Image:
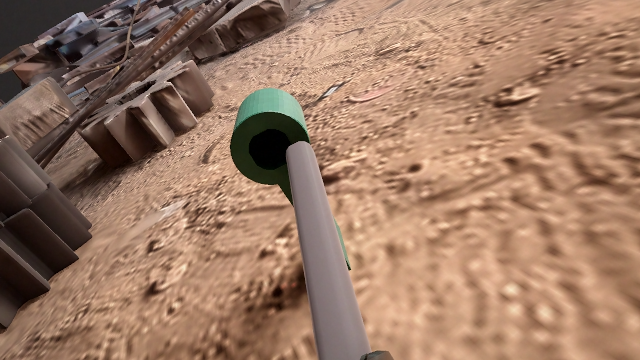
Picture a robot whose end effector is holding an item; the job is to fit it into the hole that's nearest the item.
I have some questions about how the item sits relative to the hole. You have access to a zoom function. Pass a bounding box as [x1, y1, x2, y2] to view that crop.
[220, 80, 370, 230]
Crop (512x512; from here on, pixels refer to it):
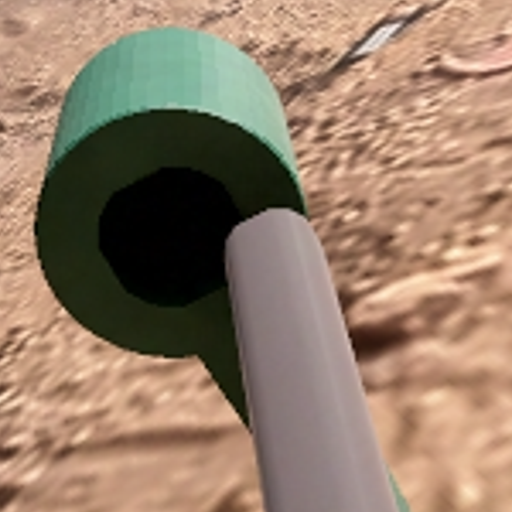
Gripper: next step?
Tilt the item's tail end 5.6 degrees toward the camera, pivoting on its leading end. Shift the item 10 mm left. Then push it straight in.
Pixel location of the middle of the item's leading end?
(273, 253)
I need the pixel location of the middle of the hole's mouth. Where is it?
(173, 238)
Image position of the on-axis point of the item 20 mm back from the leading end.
(297, 359)
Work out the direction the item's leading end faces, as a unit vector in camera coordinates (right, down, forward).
[-0.15, -0.53, 0.84]
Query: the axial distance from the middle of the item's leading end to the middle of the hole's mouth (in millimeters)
9
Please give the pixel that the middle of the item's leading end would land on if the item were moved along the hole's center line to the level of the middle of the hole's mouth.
(268, 219)
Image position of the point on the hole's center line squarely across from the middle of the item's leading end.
(173, 273)
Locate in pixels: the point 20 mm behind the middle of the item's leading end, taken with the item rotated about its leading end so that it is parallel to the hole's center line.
(288, 341)
